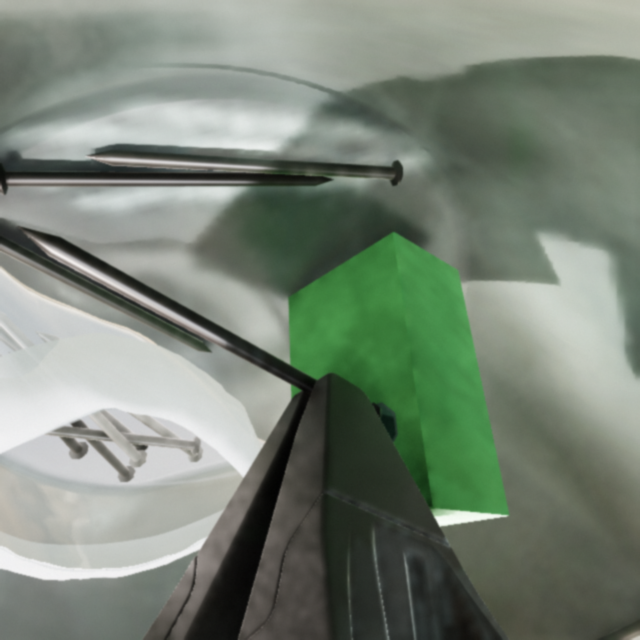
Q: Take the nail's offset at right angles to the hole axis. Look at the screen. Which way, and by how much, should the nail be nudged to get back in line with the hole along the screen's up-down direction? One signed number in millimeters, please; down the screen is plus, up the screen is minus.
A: +2.1 mm
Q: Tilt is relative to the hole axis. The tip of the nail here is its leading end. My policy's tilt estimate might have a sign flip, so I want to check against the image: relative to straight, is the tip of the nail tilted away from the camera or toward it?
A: The tip is tilted toward the camera.
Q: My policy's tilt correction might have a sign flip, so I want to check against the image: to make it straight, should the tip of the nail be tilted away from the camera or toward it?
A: The tip should be tilted away from the camera.
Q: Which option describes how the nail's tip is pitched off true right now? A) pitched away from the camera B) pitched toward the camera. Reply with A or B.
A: B
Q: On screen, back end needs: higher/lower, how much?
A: Lower, 11°
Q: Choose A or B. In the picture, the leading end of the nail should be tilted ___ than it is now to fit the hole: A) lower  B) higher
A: B
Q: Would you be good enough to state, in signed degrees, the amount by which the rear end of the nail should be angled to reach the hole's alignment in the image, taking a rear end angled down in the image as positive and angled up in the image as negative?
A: +11°
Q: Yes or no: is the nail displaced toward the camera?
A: Yes
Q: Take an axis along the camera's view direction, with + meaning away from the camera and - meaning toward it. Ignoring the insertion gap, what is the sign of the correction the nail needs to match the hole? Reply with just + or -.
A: +
